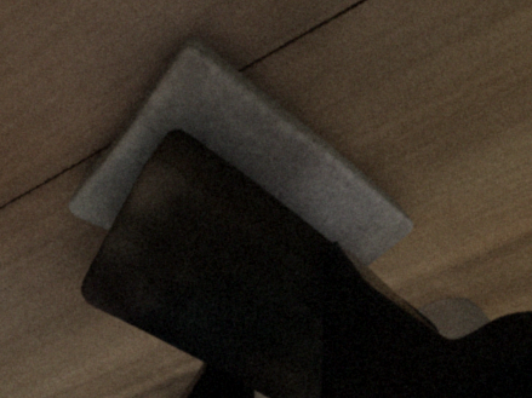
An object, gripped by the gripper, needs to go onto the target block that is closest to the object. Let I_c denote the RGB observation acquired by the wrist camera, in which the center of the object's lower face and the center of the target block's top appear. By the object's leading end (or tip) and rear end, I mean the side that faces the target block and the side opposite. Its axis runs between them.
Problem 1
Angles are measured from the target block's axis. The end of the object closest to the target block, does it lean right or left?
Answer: It leans right.
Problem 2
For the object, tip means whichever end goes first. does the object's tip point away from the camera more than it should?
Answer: yes
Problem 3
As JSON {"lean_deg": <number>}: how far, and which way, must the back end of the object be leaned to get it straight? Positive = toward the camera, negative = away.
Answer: {"lean_deg": -10}
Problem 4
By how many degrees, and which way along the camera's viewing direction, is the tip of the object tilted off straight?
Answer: 10° away from the camera
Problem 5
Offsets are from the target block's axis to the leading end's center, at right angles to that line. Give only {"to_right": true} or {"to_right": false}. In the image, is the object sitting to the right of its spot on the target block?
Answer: {"to_right": true}
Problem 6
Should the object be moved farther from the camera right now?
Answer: No
